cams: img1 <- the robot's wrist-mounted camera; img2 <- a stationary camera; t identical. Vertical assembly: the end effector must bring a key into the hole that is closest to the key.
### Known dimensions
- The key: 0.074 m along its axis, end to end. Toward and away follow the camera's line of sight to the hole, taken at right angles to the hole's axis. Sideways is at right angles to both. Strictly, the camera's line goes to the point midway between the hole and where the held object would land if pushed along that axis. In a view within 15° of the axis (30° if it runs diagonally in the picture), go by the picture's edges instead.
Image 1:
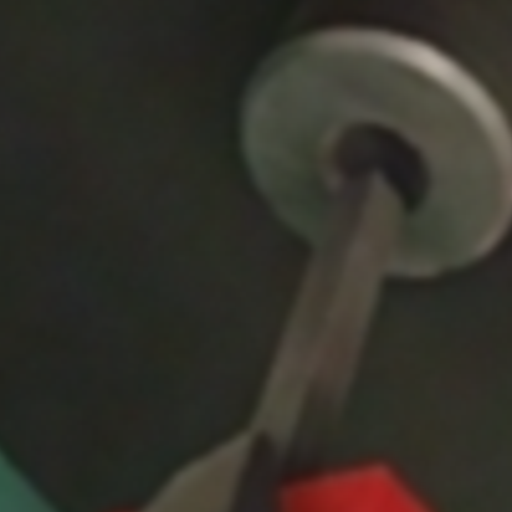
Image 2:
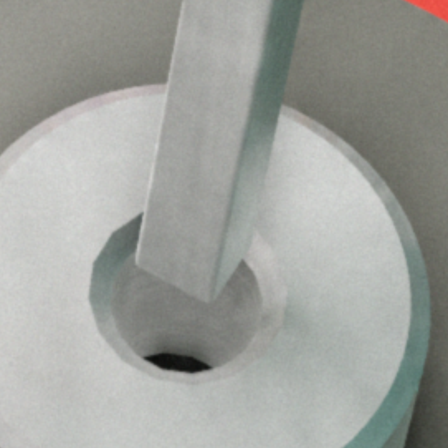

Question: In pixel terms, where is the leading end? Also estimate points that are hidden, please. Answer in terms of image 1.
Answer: (371, 193)
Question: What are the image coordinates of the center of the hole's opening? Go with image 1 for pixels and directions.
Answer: (372, 168)
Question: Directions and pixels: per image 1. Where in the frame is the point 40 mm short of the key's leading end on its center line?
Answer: (302, 404)
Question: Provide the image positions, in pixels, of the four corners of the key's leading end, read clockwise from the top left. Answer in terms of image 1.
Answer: (334, 181), (379, 166), (408, 204), (364, 219)
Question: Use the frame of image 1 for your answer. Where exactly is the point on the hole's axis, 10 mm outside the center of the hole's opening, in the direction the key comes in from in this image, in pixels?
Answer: (351, 209)
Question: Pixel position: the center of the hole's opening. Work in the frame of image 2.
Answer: (188, 293)
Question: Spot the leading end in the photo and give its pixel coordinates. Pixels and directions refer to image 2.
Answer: (192, 255)
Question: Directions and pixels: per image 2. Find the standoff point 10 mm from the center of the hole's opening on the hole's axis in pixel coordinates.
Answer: (195, 245)
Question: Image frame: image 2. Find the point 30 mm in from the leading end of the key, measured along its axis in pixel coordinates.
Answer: (230, 63)
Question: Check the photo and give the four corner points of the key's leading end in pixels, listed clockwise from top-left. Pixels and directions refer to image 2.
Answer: (175, 203), (253, 244), (210, 309), (131, 267)
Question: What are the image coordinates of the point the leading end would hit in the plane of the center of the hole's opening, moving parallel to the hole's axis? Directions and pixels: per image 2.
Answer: (189, 277)
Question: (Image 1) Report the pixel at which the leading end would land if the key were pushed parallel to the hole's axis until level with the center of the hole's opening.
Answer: (381, 175)
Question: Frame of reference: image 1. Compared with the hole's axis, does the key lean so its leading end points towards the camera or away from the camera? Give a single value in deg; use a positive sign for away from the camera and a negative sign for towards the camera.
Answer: -3
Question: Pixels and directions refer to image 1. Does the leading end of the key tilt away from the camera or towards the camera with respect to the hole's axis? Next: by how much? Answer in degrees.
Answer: Towards, 3°
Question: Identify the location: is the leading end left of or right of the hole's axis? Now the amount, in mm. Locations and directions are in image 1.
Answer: Right, 1.5 mm
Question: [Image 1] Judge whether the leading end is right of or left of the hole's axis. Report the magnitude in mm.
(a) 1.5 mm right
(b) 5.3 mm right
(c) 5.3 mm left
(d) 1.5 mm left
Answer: a
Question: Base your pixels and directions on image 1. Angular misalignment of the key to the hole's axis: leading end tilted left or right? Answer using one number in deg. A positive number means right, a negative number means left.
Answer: -7
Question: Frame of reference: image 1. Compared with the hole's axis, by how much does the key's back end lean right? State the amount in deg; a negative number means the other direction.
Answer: 7
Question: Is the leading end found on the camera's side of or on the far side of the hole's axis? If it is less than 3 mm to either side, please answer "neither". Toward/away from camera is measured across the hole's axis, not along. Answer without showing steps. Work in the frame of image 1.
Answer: neither
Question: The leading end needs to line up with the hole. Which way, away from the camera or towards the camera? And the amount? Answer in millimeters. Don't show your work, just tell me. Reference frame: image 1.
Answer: Towards, 0.3 mm
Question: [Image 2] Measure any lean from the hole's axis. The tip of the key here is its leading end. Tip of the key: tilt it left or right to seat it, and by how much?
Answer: Right by 2°
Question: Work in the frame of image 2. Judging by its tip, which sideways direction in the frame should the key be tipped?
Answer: Right
